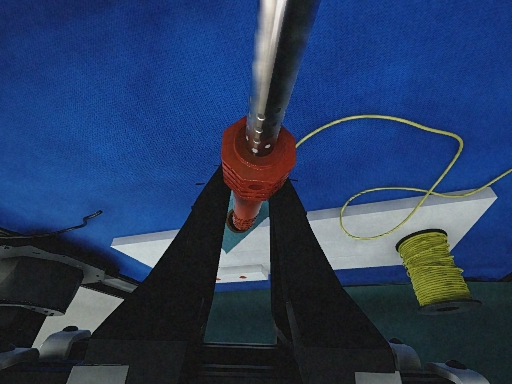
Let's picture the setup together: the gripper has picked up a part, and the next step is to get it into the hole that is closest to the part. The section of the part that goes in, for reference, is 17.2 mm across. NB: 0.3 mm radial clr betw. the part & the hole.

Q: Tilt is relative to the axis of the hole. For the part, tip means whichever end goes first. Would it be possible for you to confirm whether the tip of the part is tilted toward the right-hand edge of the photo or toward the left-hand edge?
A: It is tilted toward the left-hand edge.
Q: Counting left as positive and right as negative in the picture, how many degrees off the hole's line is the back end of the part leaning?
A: -2°
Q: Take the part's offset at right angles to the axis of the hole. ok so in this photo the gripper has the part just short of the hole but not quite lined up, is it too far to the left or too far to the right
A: too far to the right
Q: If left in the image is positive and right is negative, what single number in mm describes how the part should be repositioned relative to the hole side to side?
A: +3.4 mm
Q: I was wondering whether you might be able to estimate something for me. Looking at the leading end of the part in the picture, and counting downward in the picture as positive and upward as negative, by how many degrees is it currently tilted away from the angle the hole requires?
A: +9°
